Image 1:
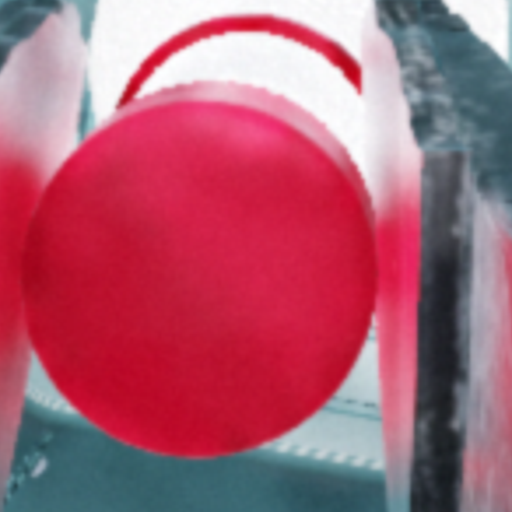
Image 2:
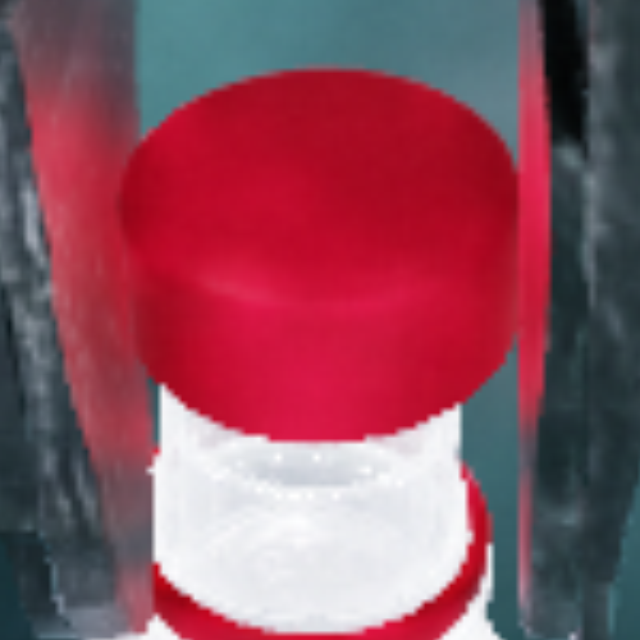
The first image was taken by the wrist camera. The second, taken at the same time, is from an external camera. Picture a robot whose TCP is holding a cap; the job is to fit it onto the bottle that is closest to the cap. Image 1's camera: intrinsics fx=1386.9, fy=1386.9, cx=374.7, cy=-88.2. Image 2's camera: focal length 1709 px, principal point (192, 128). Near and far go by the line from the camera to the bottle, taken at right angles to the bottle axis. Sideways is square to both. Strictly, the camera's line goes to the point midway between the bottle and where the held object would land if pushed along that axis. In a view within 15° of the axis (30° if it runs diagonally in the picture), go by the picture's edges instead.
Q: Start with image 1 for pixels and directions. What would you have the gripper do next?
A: Tilt the cap's back end 7° away from the camera, pivoting on its leading end. Move the cap 0.27 cm towards the camera. Then slide it straight on.
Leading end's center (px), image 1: (212, 244)
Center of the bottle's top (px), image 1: (232, 194)
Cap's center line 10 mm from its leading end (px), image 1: (201, 272)
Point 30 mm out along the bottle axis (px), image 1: (179, 311)
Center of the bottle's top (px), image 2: (308, 396)
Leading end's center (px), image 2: (322, 303)
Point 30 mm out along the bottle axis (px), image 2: (317, 77)
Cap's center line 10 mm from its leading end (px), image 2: (317, 207)
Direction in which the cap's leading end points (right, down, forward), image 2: [0.08, 0.81, 0.59]
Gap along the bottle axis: 0.77 cm
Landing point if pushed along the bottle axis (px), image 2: (320, 377)
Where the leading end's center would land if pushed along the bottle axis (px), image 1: (224, 218)
